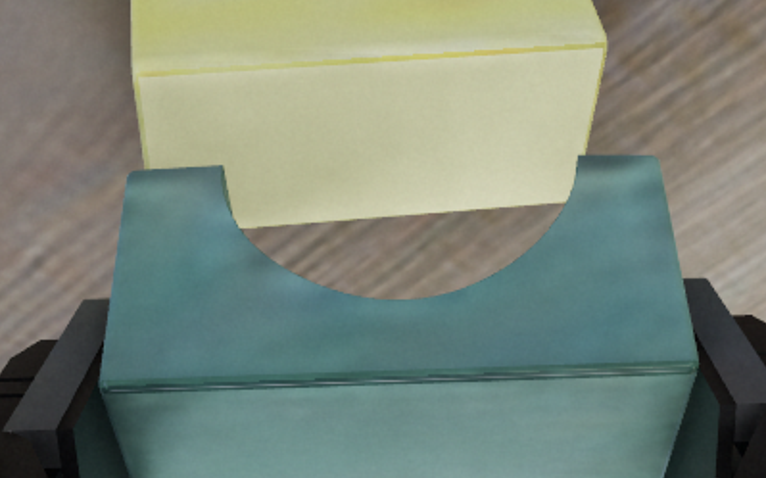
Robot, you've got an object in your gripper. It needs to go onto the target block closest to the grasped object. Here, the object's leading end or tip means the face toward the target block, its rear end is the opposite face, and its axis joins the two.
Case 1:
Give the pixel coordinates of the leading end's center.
[394, 242]
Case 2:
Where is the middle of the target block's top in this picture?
[374, 146]
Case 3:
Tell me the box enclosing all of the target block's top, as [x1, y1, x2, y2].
[124, 43, 611, 242]
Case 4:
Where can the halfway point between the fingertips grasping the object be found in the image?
[400, 367]
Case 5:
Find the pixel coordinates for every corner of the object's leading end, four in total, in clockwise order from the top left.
[121, 166], [658, 151], [627, 307], [165, 322]
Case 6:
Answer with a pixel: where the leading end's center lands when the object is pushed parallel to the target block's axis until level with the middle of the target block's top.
[376, 146]
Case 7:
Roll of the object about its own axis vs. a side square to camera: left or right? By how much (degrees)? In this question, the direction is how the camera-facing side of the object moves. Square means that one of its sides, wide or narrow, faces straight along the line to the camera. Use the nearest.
0°
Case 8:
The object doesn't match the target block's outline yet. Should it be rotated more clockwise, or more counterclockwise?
It should be rotated more clockwise.
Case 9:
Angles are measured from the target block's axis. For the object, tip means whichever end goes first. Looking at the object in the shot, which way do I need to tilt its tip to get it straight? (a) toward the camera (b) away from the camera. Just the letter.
b
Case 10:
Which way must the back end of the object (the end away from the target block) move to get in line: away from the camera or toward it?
Toward it
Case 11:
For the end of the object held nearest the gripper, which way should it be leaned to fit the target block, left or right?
right
